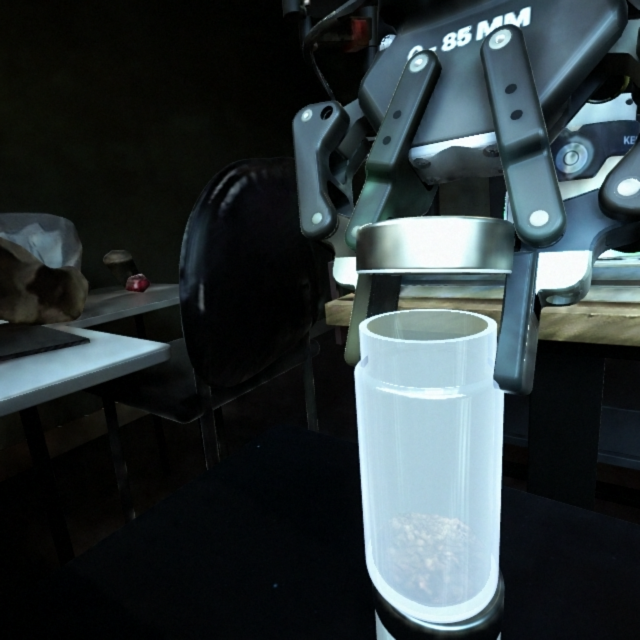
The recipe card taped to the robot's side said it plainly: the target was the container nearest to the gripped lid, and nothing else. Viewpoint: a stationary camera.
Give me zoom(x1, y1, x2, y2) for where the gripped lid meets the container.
zoom(320, 100, 620, 400)
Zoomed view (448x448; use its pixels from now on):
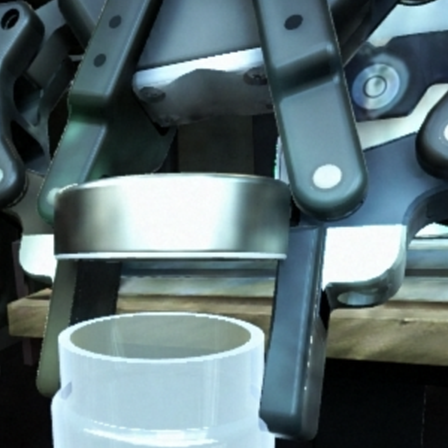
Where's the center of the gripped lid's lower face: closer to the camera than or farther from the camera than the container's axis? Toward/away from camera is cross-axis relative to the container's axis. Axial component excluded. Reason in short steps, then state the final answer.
Bottom at (164, 259), container at (157, 333)
Gap along the axis ≈ 13.4 mm
Pushed straight on, it lands at (165, 325)
Its miss has a component of 7.3 px farther from the camera
Scale that way ≈ 1.2 px/mm
Offset = 7.3 / 1.2 = 6.1 mm
Answer: Farther
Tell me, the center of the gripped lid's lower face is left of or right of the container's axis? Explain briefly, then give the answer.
Bottom at (164, 259), container at (157, 333)
Gap along the axis ≈ 13.4 mm
Pushed straight on, it lands at (165, 325)
Its miss has a component of 9.0 px right
Scale that way ≈ 5.21 px/mm
Offset = 9.0 / 5.21 = 1.7 mm
Answer: Right
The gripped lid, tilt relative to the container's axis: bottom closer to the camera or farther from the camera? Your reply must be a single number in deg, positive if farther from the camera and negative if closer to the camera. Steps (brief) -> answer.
If it were straight, the gripped lid would be seen about 83° from end-on
It's seen about 91° from end-on
Its tail end leans 91 - 83 = 8° farther from the camera, so its bottom points closer to the camera
Answer: -8
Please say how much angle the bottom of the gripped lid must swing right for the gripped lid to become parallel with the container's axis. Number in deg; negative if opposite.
3
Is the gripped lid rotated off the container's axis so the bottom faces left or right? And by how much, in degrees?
Left, 3°
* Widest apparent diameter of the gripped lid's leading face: 234 px
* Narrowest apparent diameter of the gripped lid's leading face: 6 px
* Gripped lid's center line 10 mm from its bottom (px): (166, 208)
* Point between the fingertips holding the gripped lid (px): (165, 422)
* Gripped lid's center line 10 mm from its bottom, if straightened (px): (163, 208)
